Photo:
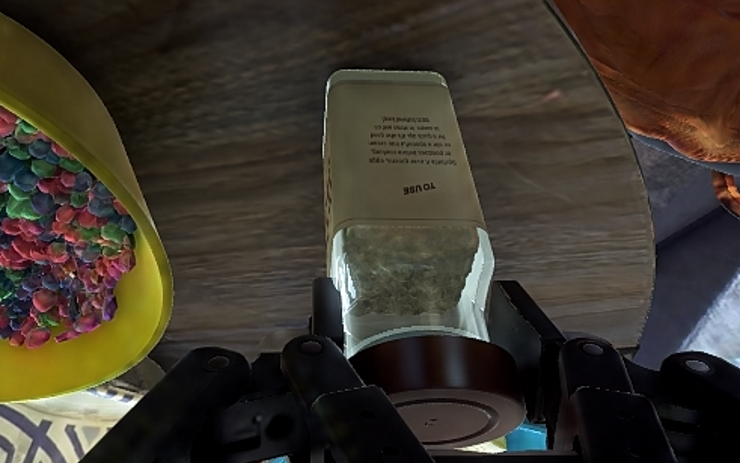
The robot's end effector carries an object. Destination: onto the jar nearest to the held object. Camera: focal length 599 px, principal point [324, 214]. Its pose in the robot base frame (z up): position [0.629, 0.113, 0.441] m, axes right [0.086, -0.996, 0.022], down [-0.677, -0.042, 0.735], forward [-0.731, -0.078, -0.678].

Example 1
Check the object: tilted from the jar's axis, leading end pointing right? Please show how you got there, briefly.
Leading end at [425, 374]
10 mm back along its center line: [430, 414]
If it were straight, that would be at [431, 412]
The difference has a component of 1.5 px left
At about 4.19 px/mm, that's 1.5 / 4.19 = 0.4 mm
Its rear end leans asin(0.4 / 10) = 2° that way, so its leading end points right
Answer: Yes
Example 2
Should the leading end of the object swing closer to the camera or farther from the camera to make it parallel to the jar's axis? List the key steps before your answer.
If it were straight, the object would be seen about 63° from end-on
It's seen about 67° from end-on
Its rear end leans 67 - 63 = 4° farther from the camera, so its leading end points closer to the camera
Answer: Farther
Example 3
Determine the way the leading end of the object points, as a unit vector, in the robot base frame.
[0.07, -0.02, -1.00]
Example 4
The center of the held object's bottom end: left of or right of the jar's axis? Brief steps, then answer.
Leading end at [425, 374], jar at [416, 366]
Gap along the axis ≈ 2.1 mm
Pushed straight on, it lands at [424, 367]
Its miss has a component of 8.1 px right
Scale that way ≈ 3.97 px/mm
Offset = 8.1 / 3.97 = 2.0 mm
Answer: Right
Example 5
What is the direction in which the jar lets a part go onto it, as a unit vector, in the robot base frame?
[0.00, 0.00, -1.00]
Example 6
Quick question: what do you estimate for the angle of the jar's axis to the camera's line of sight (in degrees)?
62
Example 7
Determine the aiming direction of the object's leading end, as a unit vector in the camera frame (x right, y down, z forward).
[0.00, -0.78, 0.62]
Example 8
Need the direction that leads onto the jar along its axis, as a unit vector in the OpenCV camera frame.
[-0.02, -0.74, 0.68]
